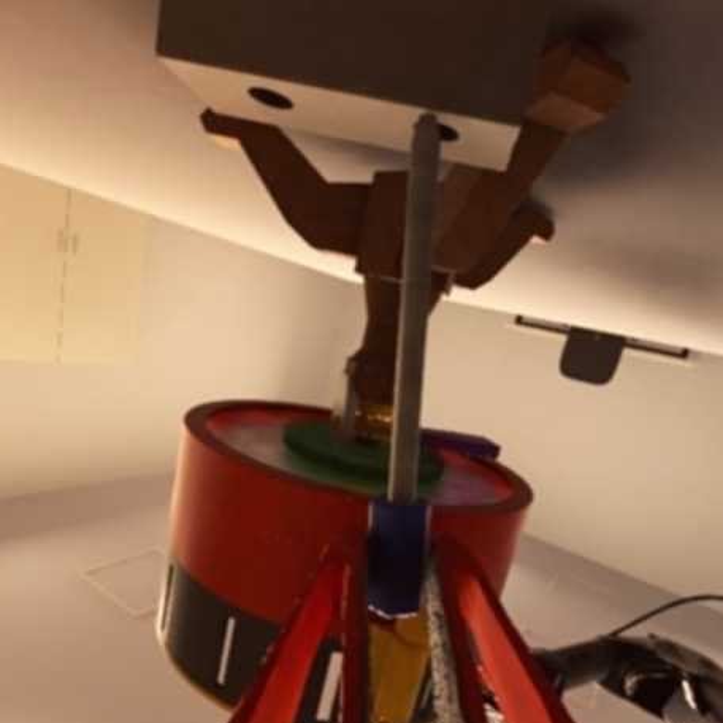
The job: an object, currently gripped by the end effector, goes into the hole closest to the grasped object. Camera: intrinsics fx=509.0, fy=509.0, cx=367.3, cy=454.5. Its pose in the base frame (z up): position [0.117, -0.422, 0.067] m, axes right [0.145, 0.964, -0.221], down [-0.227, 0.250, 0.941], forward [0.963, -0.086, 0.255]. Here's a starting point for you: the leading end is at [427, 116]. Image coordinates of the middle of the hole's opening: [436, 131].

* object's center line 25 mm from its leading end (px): [416, 276]
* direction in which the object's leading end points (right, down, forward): [0.05, -0.98, -0.21]
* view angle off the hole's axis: 72 deg
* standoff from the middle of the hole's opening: 1 mm
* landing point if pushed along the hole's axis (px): [429, 108]
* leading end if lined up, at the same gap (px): [434, 139]

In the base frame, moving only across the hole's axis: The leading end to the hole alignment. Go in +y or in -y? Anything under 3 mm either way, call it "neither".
neither

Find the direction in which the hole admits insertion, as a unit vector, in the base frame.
[0.00, 0.00, -1.00]

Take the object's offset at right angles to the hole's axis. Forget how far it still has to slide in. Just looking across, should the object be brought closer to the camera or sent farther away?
farther away

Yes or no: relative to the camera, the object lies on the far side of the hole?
No

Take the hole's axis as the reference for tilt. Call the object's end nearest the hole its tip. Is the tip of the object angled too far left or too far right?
Too far left

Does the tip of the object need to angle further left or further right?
Further right

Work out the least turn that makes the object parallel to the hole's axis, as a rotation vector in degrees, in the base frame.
[10, 1, 0]

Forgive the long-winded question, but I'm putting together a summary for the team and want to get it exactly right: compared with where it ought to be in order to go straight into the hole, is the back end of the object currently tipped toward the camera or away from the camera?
Toward

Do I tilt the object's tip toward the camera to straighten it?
Yes.

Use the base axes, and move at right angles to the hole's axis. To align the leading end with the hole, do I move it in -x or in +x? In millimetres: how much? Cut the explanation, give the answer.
9 mm +x
